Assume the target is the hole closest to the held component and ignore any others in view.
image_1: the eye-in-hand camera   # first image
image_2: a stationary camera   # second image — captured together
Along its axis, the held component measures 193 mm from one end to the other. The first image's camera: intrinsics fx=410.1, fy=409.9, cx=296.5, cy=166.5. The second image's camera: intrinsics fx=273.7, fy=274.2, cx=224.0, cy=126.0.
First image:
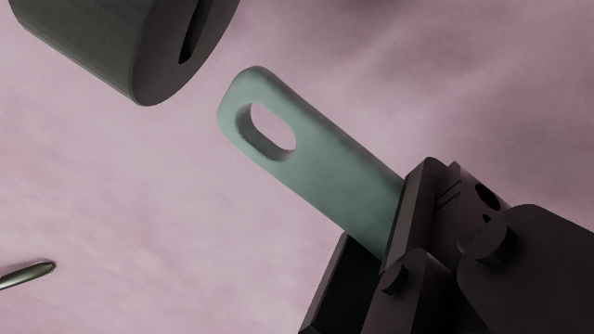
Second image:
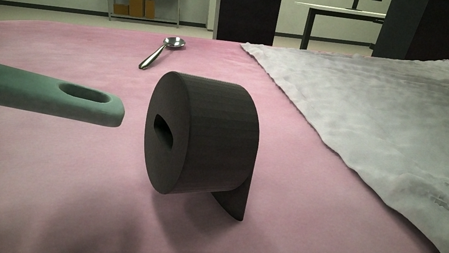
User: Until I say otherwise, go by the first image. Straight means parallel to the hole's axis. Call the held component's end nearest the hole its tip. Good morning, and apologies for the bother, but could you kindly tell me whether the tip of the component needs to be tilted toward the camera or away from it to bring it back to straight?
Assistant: Toward

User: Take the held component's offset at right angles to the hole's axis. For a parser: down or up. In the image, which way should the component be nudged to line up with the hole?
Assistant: up

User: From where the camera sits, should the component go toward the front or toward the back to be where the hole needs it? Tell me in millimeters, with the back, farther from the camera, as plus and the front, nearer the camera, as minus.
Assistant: -3.0 mm

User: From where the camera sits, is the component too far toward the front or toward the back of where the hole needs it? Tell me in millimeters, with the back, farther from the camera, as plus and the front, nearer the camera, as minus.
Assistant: +3.0 mm

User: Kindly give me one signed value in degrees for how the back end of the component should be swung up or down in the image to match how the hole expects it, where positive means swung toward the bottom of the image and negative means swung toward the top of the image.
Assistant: -3.9°

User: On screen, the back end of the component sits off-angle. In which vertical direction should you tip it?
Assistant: Up

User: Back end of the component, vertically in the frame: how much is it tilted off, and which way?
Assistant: 3.9°, down
